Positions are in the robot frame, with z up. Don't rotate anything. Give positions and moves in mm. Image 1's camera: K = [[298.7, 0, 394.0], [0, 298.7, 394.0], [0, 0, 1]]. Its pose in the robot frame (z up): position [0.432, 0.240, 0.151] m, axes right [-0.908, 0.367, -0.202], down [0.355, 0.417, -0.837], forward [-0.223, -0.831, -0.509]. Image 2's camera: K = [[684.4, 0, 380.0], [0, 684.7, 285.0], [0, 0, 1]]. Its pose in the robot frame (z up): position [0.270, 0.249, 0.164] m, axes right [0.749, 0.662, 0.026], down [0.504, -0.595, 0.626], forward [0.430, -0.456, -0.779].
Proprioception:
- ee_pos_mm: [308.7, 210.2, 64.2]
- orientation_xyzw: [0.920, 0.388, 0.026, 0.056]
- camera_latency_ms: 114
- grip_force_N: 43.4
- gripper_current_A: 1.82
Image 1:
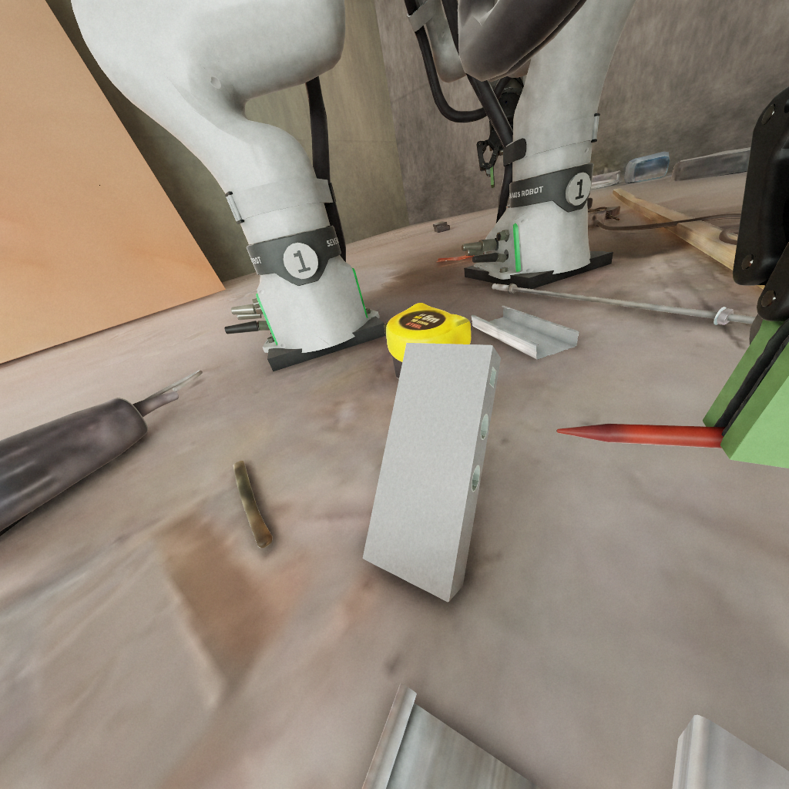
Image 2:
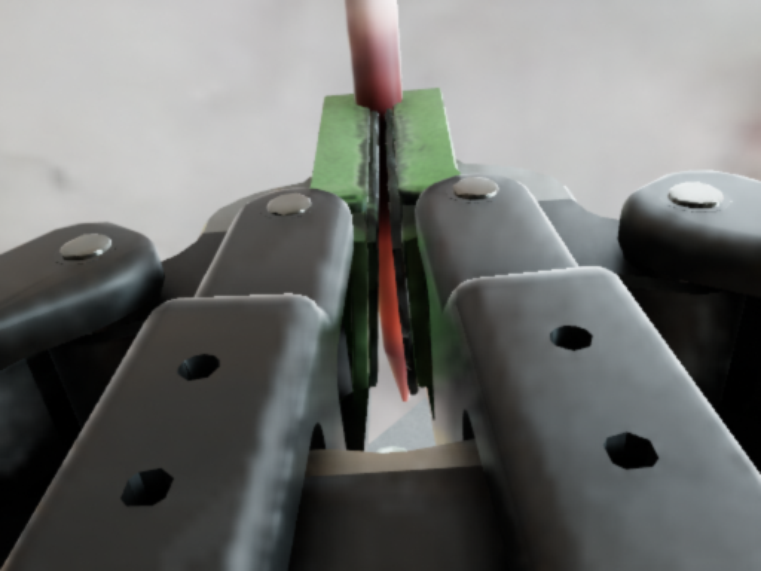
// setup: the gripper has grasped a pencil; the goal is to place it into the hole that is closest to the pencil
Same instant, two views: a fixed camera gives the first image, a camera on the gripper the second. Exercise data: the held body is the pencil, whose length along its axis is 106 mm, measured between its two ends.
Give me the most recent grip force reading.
43.4 N

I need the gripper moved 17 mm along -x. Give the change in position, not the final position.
[-17.0, 0.0, 0.0]
